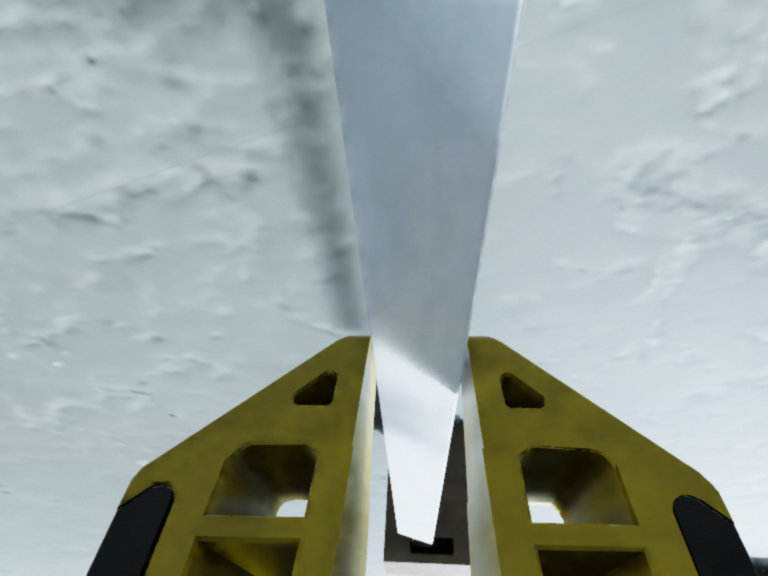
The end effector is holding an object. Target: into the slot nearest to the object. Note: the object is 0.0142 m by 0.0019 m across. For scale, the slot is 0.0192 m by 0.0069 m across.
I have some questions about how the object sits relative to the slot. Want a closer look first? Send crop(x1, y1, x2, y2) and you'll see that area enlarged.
crop(350, 456, 470, 576)
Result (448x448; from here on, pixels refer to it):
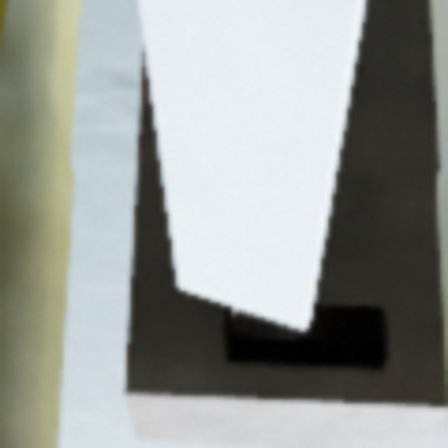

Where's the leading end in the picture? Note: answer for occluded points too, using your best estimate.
[244, 300]

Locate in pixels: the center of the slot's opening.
[305, 334]

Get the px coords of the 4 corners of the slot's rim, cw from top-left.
[224, 300], [386, 307], [387, 368], [222, 361]

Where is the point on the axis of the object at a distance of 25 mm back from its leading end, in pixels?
[244, 259]

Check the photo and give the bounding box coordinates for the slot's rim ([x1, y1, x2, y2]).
[222, 300, 387, 368]

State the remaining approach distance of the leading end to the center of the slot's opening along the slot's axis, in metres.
Hard to tell when looking along the axis: roughly 0.0310 to 0.0630 m. A look from the side would settle it.

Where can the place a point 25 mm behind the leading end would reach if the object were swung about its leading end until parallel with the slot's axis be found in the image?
[237, 226]

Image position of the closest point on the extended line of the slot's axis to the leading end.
[303, 239]

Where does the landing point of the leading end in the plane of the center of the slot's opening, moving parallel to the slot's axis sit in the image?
[252, 390]

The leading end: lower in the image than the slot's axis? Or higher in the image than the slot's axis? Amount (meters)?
0.0061 m lower

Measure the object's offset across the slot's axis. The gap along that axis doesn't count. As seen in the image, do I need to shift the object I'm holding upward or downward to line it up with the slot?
upward

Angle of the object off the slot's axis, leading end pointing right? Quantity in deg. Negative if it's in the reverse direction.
-1

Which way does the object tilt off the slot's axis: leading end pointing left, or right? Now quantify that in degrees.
1° left

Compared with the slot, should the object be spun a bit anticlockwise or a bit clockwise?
anticlockwise

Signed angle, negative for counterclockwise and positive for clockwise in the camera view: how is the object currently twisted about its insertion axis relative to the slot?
15°

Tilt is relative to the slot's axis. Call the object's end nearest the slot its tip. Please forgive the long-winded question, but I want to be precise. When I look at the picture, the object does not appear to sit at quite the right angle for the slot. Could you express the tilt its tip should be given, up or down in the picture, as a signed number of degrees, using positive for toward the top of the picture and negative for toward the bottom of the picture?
-7°

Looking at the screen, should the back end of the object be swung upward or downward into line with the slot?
upward

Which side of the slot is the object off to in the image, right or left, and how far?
Left, 6.4 mm

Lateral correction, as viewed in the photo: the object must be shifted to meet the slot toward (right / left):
Right
